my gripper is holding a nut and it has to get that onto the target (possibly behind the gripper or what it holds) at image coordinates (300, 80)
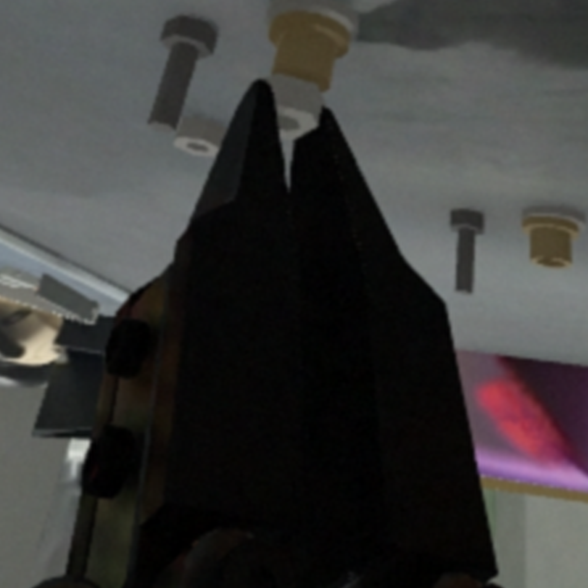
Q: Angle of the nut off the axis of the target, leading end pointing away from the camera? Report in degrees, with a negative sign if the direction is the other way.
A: 5
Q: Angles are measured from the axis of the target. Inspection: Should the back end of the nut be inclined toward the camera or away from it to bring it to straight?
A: The back end should be inclined 5° away from the camera.
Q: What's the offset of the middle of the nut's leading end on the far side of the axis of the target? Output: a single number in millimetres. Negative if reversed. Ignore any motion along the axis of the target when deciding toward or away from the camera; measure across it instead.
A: -0.1
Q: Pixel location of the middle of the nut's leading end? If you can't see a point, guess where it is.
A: (288, 93)
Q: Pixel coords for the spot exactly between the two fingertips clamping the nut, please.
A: (283, 90)
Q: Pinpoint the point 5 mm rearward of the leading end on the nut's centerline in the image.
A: (282, 122)
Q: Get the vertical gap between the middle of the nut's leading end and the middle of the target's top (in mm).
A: 2.5 mm
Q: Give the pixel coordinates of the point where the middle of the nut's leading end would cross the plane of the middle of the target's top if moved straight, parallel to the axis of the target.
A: (291, 78)
